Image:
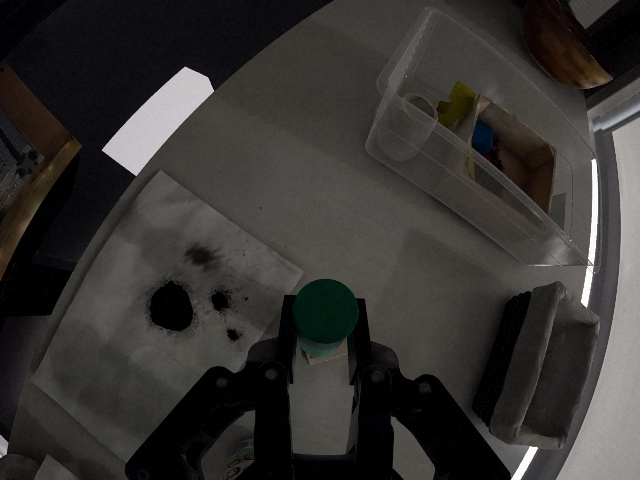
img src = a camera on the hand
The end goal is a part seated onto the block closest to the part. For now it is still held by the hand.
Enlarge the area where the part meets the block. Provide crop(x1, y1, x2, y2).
crop(240, 290, 370, 420)
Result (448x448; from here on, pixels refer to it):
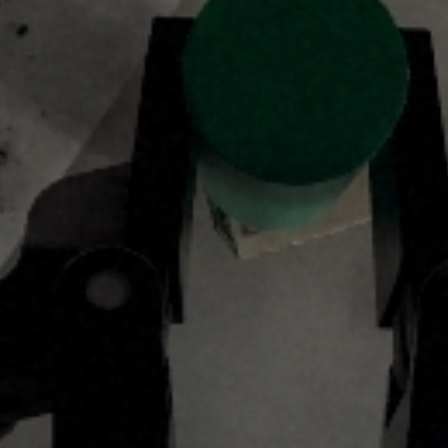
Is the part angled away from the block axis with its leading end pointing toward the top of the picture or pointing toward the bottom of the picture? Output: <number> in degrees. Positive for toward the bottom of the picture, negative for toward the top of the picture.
15.6
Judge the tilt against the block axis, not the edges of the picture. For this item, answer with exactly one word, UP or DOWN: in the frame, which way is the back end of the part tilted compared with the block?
UP
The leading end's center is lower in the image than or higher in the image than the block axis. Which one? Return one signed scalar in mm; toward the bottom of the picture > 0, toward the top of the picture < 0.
-3
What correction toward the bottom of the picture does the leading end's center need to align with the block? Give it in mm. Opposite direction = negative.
3
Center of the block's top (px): (295, 165)
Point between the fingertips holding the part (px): (287, 66)
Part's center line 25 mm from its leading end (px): (282, 127)
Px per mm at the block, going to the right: 5.2
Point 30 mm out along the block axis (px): (338, 189)
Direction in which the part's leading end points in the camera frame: [-0.05, 0.46, 0.89]
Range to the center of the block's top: 19.0 cm
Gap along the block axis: 5 mm
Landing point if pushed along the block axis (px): (268, 148)
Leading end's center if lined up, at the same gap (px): (302, 169)
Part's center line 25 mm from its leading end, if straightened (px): (307, 169)
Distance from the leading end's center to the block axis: 6 mm
